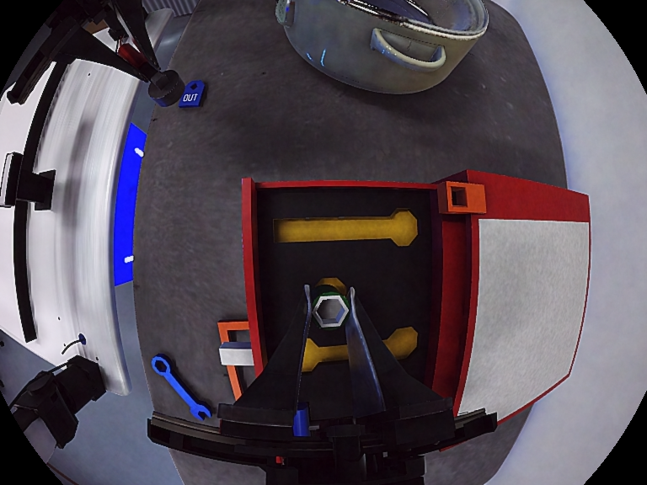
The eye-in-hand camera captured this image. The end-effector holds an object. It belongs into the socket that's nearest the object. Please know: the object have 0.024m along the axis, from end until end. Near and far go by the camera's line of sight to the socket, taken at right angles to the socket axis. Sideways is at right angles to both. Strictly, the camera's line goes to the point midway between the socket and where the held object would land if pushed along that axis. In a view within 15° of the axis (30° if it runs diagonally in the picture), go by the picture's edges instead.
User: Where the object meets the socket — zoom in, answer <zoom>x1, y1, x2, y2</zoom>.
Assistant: <zoom>270, 230, 370, 330</zoom>
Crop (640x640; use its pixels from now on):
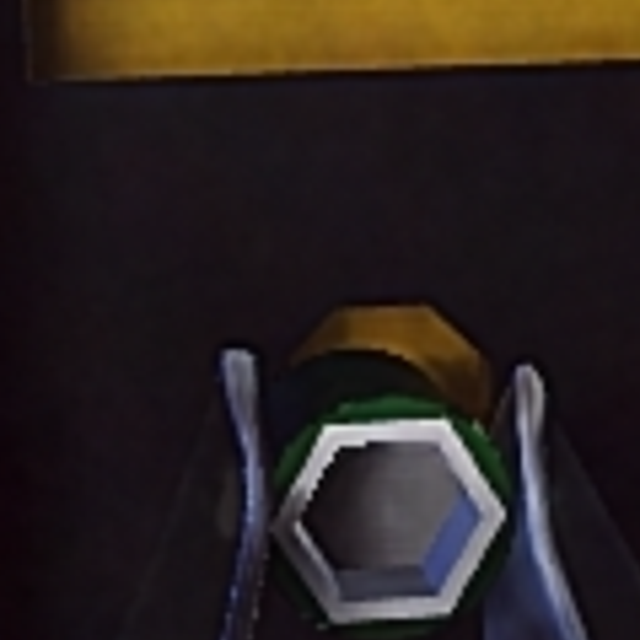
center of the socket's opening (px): (383, 414)
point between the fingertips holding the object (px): (371, 407)
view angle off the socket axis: 15°
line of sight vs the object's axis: 15°
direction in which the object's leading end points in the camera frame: [-0.12, 0.00, 0.99]
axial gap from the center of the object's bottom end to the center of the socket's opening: 16.6 mm
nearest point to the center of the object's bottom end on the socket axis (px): (407, 452)
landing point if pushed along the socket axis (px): (334, 418)
